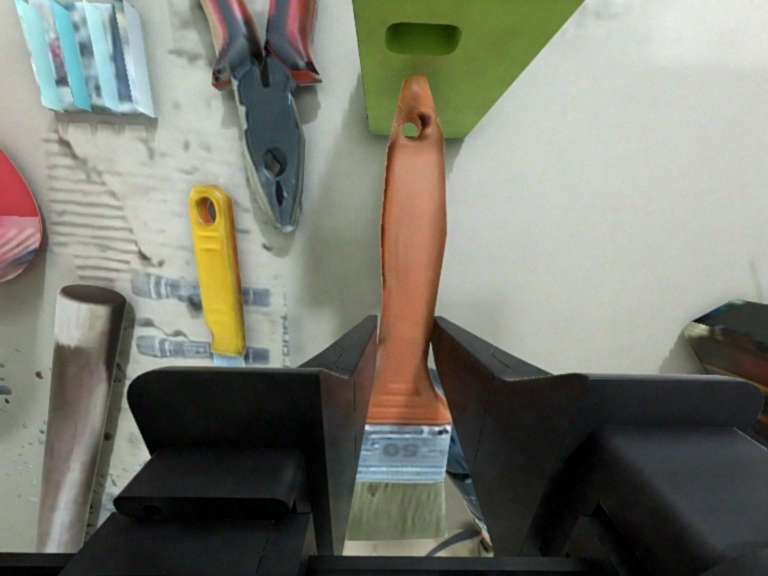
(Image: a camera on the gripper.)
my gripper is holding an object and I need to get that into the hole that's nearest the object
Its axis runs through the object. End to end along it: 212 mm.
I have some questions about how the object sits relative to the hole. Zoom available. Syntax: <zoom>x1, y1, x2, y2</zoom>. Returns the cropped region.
<zoom>270, 0, 600, 330</zoom>
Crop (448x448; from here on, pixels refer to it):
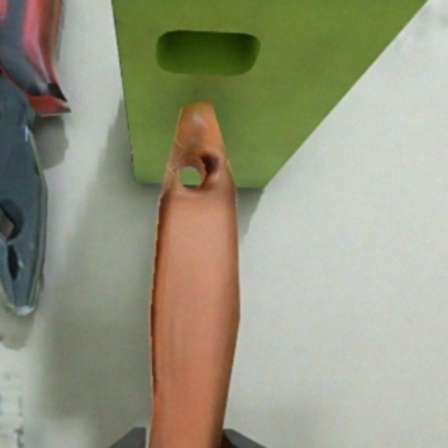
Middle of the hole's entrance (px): [206, 54]
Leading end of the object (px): [202, 103]
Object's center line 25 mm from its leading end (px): [196, 207]
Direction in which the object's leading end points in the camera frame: [0.04, -0.98, -0.21]
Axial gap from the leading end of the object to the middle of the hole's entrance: 3 mm
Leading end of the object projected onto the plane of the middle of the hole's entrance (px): [203, 87]
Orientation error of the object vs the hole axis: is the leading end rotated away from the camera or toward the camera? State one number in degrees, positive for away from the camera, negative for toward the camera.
+0.6
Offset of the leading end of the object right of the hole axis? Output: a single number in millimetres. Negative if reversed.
0
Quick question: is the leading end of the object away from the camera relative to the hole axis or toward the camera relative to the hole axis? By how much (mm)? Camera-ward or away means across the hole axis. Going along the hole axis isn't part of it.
11 mm away
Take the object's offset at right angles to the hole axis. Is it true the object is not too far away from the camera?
No
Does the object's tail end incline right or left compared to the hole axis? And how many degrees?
0.1 degrees right
